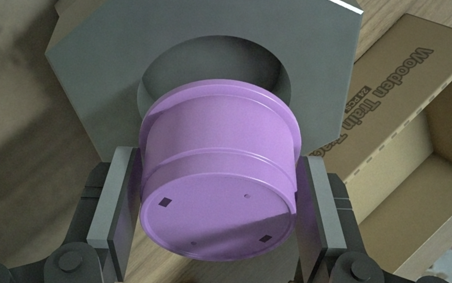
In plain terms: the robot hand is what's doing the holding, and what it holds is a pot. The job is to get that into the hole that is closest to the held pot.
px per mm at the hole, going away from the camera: 1.9
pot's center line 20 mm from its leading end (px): x=219, y=187
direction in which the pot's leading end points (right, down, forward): [0.00, -0.72, 0.70]
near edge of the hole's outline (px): x=207, y=35
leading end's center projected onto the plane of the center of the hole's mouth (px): x=216, y=110

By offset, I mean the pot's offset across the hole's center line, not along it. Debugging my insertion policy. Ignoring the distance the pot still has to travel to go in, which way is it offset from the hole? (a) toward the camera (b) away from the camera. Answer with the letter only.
b
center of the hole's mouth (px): x=215, y=103
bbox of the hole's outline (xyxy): [137, 35, 291, 154]
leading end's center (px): x=220, y=144

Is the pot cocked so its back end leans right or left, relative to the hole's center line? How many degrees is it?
left, 6°

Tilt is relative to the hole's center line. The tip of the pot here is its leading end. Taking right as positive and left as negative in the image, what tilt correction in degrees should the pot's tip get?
-6°
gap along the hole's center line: 18.7 mm

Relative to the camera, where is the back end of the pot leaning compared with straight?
Toward the camera

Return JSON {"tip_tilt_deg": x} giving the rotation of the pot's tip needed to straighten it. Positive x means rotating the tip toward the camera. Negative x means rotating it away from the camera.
{"tip_tilt_deg": 3}
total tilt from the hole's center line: 6°
